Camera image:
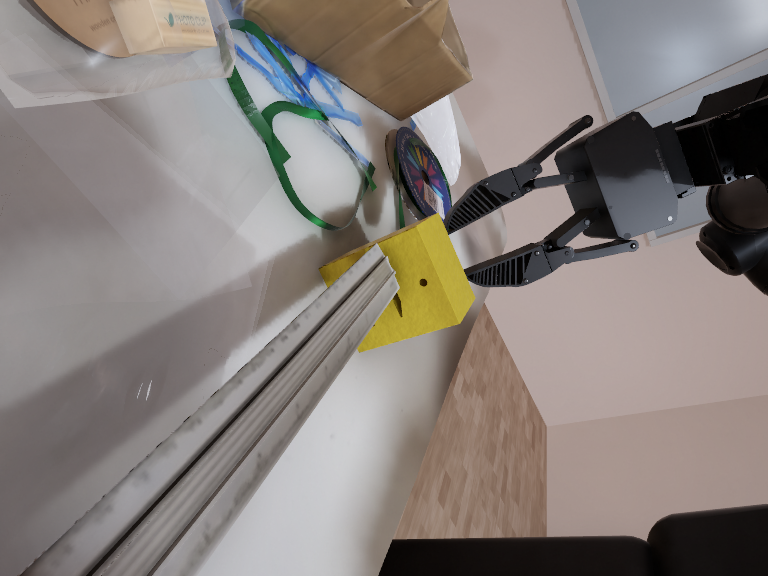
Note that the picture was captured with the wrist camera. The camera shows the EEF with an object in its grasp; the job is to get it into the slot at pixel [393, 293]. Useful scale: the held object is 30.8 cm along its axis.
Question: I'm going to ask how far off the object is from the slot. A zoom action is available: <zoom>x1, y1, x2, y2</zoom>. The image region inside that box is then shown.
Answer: <zoom>240, 180, 450, 390</zoom>
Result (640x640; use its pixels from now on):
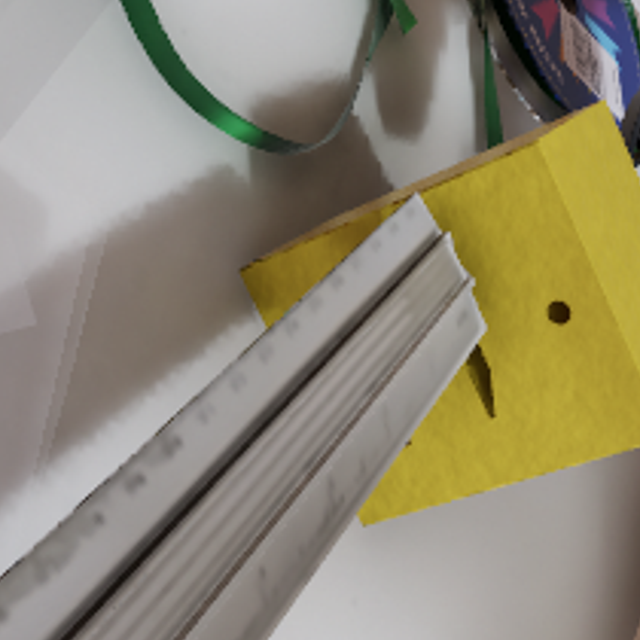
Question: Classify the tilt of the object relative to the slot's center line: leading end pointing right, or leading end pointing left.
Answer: Left
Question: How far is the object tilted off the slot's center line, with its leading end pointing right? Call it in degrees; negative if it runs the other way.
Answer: -5
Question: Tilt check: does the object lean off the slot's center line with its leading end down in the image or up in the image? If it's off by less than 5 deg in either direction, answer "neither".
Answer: neither
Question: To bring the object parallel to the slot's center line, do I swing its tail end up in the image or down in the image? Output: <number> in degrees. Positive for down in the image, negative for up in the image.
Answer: -3
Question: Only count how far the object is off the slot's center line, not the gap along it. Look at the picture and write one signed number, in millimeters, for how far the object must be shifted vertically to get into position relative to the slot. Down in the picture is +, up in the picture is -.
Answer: +20.4 mm
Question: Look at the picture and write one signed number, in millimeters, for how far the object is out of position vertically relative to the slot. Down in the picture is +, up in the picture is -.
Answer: -20.4 mm
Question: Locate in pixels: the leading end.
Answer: (455, 260)
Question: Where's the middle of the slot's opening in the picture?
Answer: (467, 345)
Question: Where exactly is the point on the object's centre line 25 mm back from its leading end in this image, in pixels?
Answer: (416, 306)
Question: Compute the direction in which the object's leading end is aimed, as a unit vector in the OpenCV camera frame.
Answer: [0.30, -0.39, 0.87]
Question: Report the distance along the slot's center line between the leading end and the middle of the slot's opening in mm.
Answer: 5.5 mm
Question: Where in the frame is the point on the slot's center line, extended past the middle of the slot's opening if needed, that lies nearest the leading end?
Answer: (457, 354)
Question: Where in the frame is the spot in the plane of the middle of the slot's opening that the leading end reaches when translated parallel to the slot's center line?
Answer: (465, 252)
